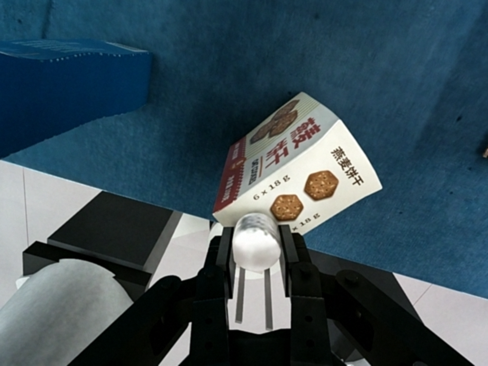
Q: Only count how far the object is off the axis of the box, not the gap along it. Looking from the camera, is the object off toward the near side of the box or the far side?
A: Far side
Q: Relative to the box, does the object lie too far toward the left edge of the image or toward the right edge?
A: It lies too far toward the left edge.
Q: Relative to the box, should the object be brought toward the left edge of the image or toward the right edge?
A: It should be brought toward the right edge.
